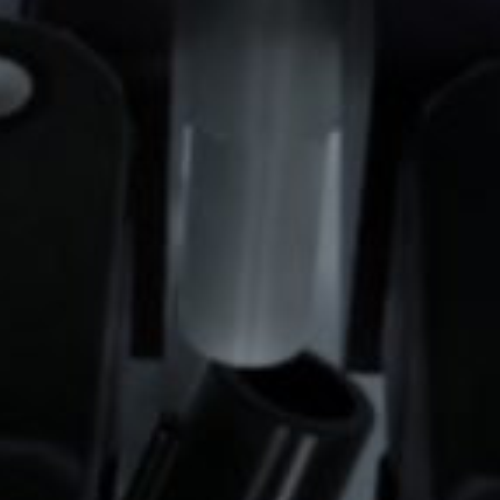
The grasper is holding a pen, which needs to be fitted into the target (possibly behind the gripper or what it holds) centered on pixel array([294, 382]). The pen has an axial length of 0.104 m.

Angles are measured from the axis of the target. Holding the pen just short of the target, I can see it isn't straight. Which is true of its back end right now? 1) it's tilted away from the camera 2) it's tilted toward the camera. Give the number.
2
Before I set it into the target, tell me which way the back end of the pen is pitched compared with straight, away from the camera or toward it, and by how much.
Toward the camera by 16°
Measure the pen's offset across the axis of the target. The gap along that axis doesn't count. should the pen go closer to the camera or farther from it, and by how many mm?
farther from the camera, 6.8 mm
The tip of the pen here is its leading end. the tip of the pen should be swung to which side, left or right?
left
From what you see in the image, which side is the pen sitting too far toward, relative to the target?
The left
